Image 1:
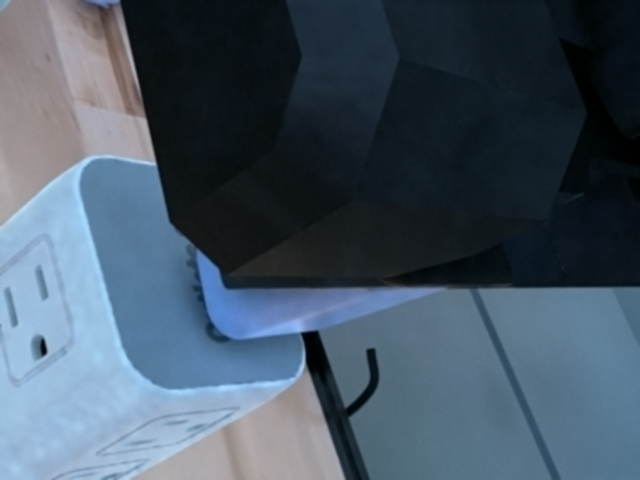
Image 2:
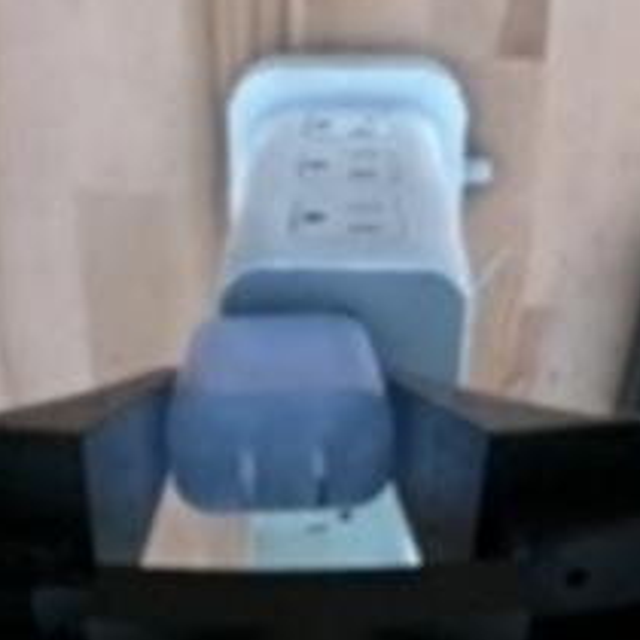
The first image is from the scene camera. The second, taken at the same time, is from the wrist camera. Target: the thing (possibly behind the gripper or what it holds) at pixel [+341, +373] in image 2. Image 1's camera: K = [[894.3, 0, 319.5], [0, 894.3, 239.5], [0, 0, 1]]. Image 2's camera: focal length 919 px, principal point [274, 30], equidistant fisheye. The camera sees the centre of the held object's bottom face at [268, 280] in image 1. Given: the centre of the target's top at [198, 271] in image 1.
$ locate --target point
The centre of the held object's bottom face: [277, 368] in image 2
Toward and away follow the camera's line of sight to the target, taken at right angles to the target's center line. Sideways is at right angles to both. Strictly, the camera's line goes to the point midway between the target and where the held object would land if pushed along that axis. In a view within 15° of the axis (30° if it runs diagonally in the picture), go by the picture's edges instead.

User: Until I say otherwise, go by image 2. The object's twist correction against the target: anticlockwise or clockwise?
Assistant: The twist correction is clockwise.
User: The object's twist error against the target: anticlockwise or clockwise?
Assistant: The twist error is anticlockwise.
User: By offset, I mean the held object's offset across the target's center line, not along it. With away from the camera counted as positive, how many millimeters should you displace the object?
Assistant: 4.6 mm
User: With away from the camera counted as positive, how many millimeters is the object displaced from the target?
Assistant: -4.6 mm
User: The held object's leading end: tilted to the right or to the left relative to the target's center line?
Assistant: left
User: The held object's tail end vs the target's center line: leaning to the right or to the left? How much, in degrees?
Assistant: right, 5°
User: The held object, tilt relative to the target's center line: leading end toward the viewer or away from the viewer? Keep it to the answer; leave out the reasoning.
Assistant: away
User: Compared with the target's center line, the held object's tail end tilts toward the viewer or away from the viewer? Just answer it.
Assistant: toward
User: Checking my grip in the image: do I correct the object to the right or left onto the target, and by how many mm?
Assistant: Right, 15.1 mm
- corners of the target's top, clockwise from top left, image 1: [61, 144], [248, 177], [320, 382], [130, 400]
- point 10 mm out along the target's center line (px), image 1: [226, 251]
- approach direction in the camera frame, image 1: [-0.71, 0.47, 0.53]
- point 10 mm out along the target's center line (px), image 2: [340, 397]
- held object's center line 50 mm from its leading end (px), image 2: [282, 472]
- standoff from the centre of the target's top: 7.1 mm
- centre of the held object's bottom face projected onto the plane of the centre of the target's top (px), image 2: [279, 352]
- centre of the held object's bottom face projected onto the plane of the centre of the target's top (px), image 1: [249, 293]
